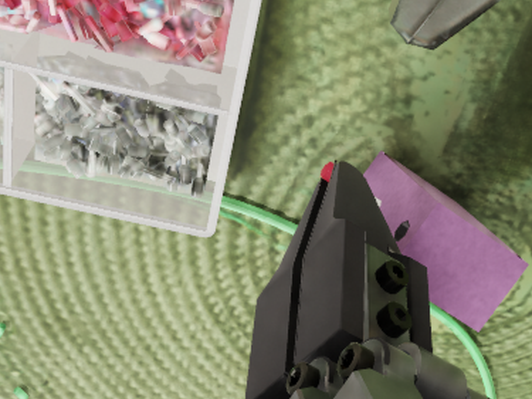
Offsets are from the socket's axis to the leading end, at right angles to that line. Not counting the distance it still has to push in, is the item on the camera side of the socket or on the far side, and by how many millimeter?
On the far side, 4 mm.

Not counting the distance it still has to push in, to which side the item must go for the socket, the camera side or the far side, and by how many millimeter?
To the camera side, 4 mm.

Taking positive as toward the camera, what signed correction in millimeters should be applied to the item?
+4 mm

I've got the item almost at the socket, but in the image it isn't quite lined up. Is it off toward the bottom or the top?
top

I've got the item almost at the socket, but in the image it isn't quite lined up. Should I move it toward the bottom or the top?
bottom
